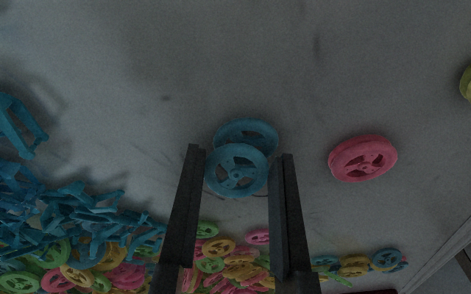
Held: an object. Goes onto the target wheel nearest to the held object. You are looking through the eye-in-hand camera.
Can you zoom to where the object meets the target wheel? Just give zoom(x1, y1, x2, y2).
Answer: zoom(140, 60, 300, 220)
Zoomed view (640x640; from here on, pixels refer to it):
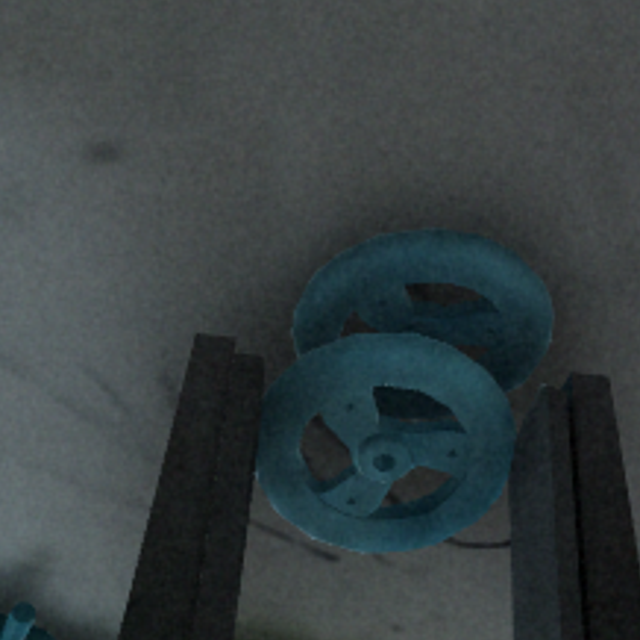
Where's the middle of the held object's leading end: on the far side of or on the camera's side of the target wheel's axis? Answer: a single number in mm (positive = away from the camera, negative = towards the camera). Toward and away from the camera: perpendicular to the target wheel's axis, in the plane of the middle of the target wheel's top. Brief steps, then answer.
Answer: Leading end at (383, 435), target wheel at (424, 349)
Gap along the axis ≈ 6.6 mm
Pushed straight on, it lands at (381, 391)
Its miss has a component of 40.0 px away from the camera
Scale that way ≈ 5.4 px/mm
Offset = 40.0 / 5.4 = 7.4 mm
Answer: 7.4
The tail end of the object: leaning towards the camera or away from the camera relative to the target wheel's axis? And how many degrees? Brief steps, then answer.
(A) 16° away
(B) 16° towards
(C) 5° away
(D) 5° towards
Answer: If it were straight, the object would be seen about 54° from end-on
It's seen about 38° from end-on
Its tail end leans 54 - 38 = 16° towards the camera, so its leading end points away from the camera
Answer: B
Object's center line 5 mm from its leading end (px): (384, 463)
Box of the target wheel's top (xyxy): [296, 254, 551, 425]
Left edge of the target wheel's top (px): (295, 357)
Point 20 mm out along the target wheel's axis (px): (437, 497)
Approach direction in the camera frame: [-0.03, -0.75, 0.66]
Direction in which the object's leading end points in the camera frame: [-0.03, -0.53, 0.85]
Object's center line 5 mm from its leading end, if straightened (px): (384, 471)
